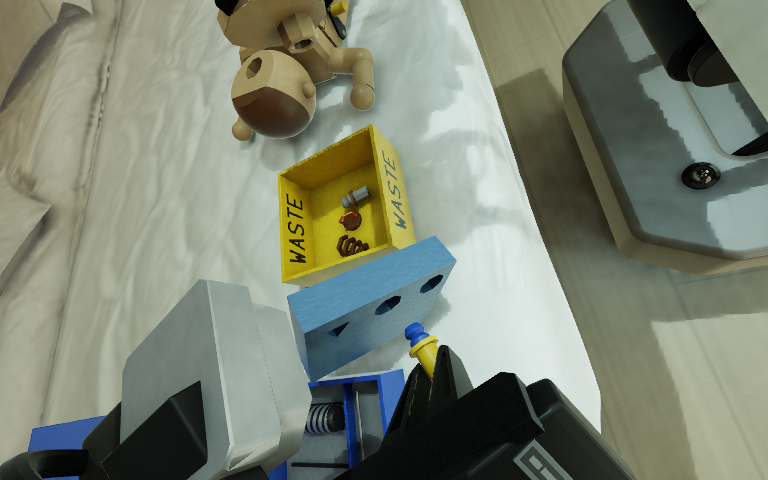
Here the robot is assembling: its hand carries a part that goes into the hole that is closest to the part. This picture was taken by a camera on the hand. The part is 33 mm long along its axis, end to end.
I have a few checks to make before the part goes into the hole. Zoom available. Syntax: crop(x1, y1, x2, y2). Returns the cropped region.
crop(330, 260, 460, 390)
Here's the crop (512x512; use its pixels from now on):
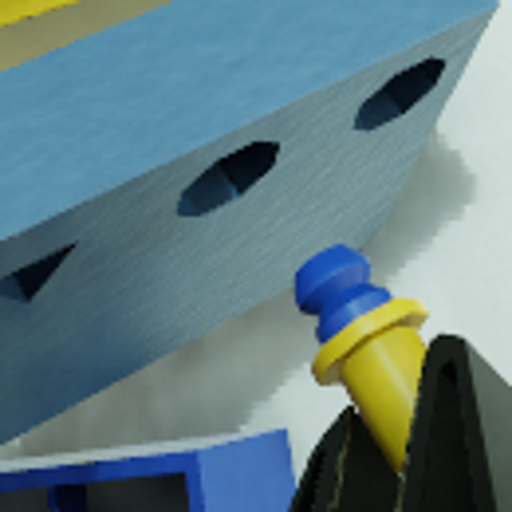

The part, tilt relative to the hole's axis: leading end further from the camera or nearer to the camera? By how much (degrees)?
3 degrees further

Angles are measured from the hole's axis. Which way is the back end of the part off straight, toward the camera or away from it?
Toward the camera, by 3°.
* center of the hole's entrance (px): (228, 179)
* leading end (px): (320, 263)
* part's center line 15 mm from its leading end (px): (371, 344)
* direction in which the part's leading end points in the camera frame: [-0.48, -0.68, 0.55]
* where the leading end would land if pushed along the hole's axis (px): (251, 161)
